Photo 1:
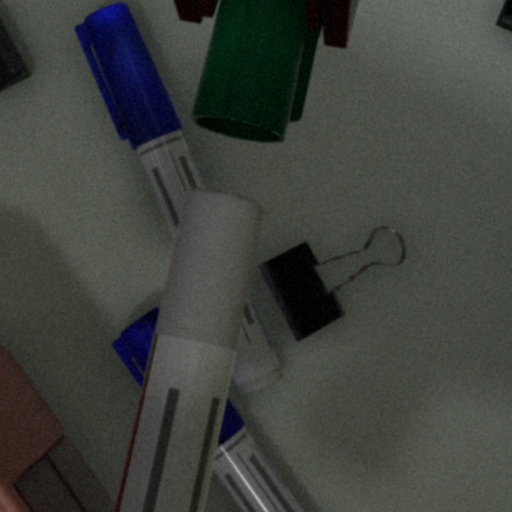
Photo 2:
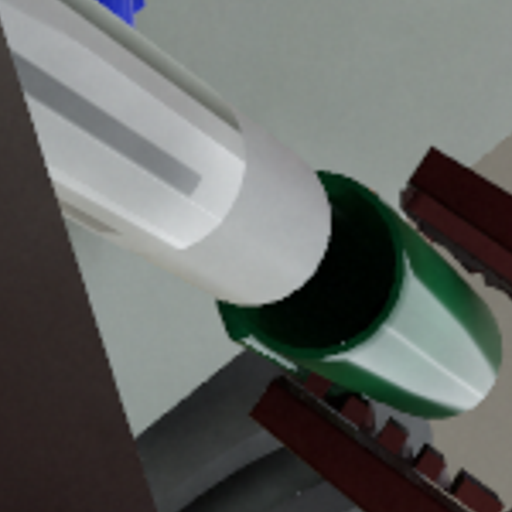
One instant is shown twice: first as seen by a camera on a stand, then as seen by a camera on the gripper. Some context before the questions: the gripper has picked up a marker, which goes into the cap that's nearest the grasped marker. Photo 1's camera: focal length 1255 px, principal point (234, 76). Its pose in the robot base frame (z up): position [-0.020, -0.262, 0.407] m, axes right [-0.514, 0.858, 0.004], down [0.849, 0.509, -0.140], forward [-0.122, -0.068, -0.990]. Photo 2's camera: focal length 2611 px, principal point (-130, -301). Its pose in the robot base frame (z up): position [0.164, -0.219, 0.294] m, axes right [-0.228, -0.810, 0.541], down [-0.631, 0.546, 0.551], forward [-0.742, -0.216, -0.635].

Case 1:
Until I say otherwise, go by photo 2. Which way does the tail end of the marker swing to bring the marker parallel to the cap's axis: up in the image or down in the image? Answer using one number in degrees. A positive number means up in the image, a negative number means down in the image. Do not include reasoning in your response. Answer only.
1
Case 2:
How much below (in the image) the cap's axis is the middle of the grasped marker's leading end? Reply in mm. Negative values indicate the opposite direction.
-1.1
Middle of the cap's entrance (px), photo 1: (237, 129)
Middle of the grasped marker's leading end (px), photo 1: (225, 197)
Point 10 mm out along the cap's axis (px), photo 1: (224, 188)
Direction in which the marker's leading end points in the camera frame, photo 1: [0.21, -0.95, 0.24]
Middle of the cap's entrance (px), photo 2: (311, 263)
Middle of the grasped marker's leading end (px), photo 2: (253, 224)
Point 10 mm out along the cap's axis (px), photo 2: (278, 239)
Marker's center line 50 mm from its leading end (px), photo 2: (25, 76)
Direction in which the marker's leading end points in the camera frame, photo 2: [0.42, 0.36, 0.83]
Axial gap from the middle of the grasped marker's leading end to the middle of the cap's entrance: 11.2 mm
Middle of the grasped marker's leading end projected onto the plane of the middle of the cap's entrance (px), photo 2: (292, 251)
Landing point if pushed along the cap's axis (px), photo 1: (240, 132)
